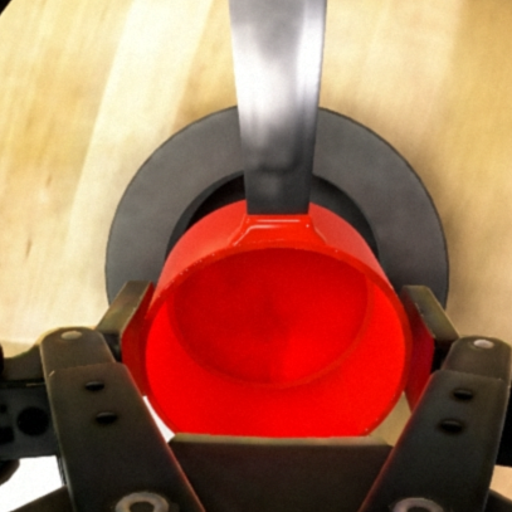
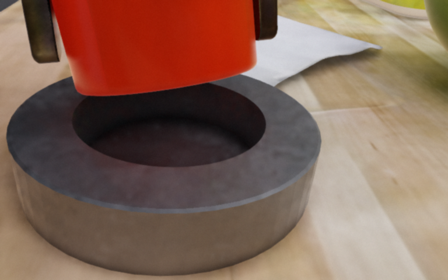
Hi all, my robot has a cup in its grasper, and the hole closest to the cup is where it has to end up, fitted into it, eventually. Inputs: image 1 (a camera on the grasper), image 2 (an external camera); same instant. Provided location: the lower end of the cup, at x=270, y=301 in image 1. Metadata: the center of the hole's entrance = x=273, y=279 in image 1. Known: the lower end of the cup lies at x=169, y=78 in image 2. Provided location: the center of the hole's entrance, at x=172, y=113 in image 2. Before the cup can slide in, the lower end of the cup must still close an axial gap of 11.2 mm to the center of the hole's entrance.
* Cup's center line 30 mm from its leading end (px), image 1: x=276, y=364
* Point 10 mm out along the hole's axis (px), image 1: x=270, y=284
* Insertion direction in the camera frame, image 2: [-0.08, 0.86, 0.50]
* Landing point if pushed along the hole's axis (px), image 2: x=168, y=108
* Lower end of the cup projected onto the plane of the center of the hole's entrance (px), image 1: x=273, y=294

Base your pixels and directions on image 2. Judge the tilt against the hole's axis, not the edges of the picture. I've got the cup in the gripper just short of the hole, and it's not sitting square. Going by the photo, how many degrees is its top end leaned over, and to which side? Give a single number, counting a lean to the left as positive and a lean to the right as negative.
11°

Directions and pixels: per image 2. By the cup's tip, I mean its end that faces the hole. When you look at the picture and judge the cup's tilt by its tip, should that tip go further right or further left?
The tip should go further left.

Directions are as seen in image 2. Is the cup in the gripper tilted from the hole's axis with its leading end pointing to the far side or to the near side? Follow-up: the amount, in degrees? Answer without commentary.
Near side, 16°

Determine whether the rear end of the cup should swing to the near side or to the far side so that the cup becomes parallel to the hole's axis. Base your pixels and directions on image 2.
Near side

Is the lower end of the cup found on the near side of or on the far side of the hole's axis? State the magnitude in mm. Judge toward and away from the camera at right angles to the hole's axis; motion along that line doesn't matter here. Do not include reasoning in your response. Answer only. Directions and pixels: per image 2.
Far side, 4.2 mm

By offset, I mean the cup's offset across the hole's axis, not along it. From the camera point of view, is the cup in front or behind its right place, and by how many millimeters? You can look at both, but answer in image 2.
Behind, 4.2 mm

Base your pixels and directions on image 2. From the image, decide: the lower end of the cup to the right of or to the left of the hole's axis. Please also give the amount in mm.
Left, 1.2 mm

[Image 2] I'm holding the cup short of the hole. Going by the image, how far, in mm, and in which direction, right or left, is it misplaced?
1.2 mm, left
